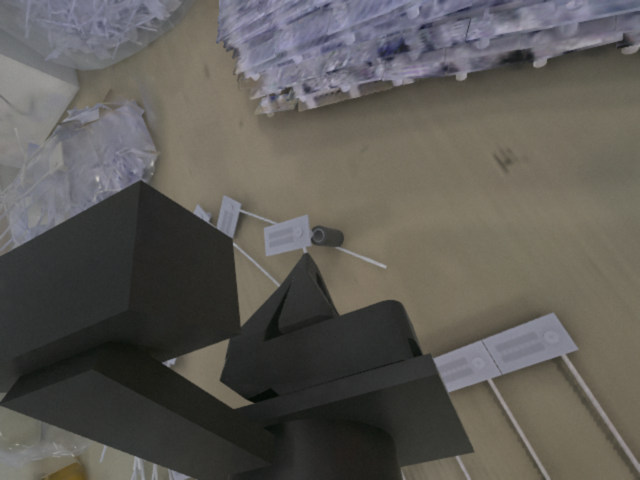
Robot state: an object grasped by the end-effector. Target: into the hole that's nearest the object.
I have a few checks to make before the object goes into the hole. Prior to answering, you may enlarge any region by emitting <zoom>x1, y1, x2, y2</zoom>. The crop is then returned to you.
<zoom>250, 190, 350, 290</zoom>
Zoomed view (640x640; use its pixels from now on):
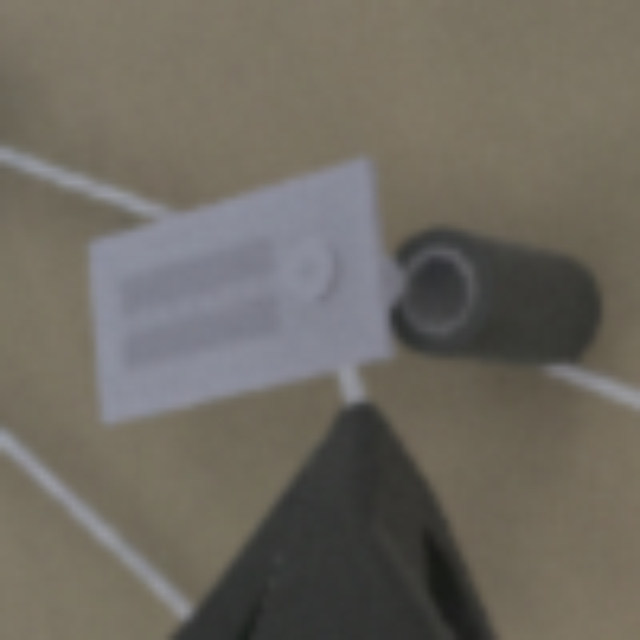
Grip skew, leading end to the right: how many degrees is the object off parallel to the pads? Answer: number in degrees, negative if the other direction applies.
17
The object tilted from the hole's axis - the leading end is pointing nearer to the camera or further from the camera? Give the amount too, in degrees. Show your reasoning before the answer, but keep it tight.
If it were straight, the object would be seen about 31° from end-on
It's seen about 37° from end-on
Its rear end leans 37 - 31 = 6° further from the camera, so its leading end points nearer to the camera
So: Nearer, 6 degrees
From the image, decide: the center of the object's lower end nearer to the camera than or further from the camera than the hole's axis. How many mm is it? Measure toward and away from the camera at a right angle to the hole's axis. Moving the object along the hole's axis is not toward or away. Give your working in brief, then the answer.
Leading end at (379,284), hole at (436,291)
Gap along the axis ≈ 11.5 mm
Pushed straight in, it lands at (432,293)
Its miss has a component of 3.7 px further from the camera
Scale that way ≈ 7.93 px/mm
Offset = 3.7 / 7.93 = 0.5 mm
So: Further, 0.5 mm
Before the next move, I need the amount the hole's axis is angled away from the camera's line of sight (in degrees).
30 degrees
